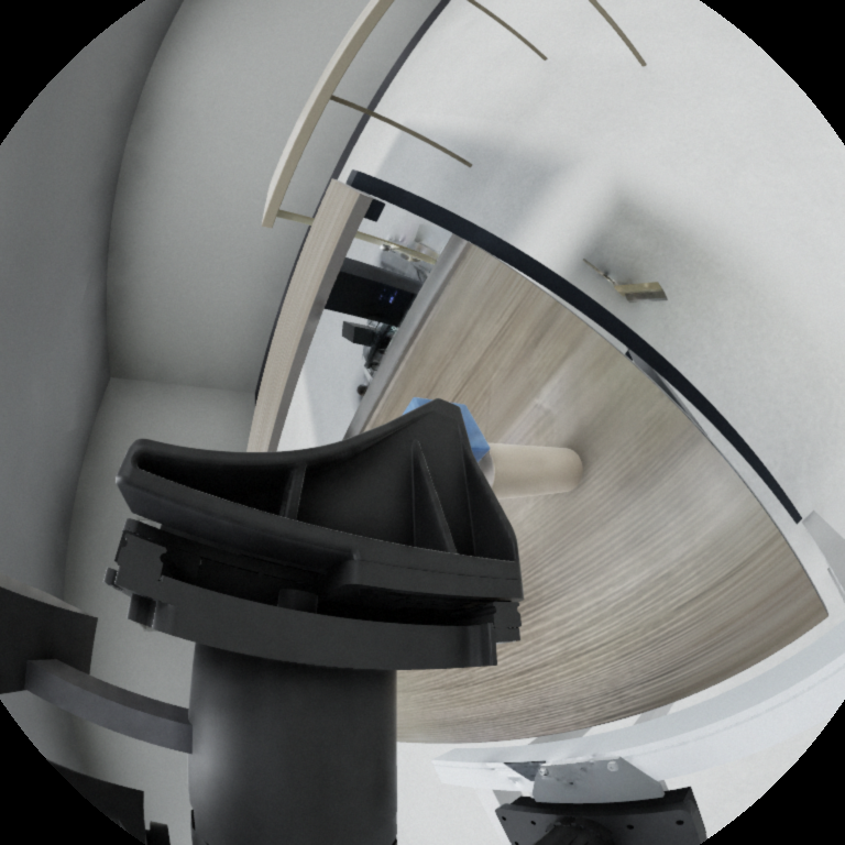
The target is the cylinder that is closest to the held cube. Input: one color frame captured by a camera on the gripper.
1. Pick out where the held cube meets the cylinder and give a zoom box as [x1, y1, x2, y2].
[330, 320, 540, 530]
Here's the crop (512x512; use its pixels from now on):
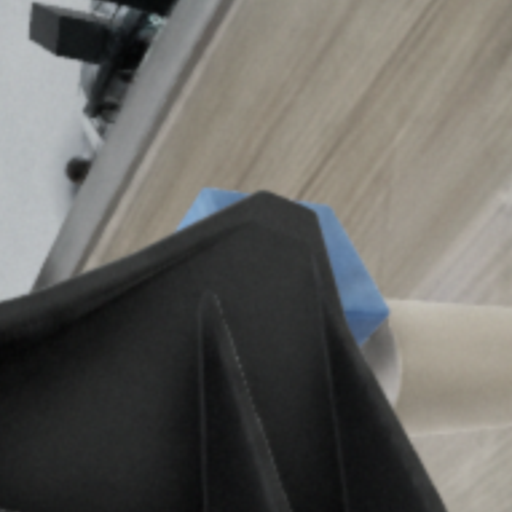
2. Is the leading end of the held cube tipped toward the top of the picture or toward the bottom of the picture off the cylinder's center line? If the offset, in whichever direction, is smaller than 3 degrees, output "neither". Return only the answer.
neither
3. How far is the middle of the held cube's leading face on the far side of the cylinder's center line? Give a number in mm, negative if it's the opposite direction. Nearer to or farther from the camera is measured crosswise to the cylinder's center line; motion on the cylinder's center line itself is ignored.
-3
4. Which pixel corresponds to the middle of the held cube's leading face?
[317, 306]
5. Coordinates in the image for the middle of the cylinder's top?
[346, 369]
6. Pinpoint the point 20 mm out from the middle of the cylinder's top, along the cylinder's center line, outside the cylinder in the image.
[269, 370]
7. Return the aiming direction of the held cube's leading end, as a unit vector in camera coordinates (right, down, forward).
[0.82, 0.08, 0.57]
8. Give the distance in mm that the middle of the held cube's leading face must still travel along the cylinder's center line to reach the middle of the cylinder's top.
11 mm
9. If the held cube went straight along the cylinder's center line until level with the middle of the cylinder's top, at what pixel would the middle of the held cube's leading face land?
[359, 309]
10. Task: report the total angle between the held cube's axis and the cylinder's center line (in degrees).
1 degree
